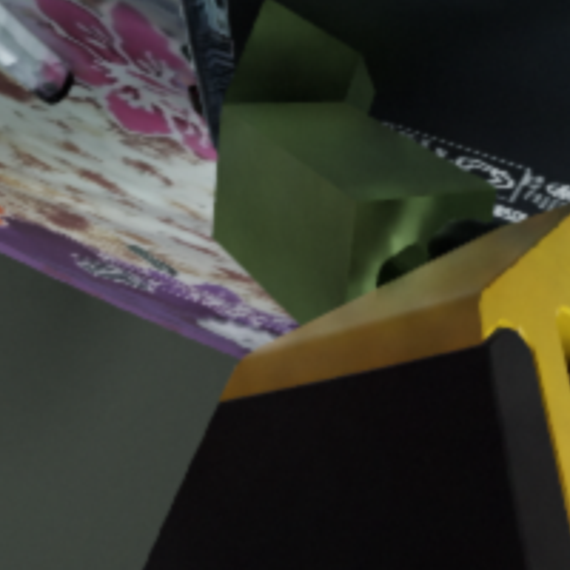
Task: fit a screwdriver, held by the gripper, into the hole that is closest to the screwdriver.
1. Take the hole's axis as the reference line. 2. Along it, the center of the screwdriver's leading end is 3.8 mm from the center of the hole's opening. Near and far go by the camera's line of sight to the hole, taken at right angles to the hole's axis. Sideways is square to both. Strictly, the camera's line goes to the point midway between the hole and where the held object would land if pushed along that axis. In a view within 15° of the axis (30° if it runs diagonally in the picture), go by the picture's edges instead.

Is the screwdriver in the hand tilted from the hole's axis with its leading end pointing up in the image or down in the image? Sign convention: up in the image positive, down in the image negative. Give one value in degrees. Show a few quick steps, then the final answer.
Leading end at (446, 255)
10 mm back along its center line: (495, 260)
If it were straight, that would be at (490, 285)
The difference has a component of 23.0 px up in the image
At about 7.86 px/mm, that's 23.0 / 7.86 = 2.9 mm
Its tail end leans asin(2.9 / 10) = 17° that way, so its leading end points down in the image
Answer: -17
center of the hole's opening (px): (409, 281)
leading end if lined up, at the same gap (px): (424, 293)
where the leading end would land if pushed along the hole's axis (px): (430, 244)
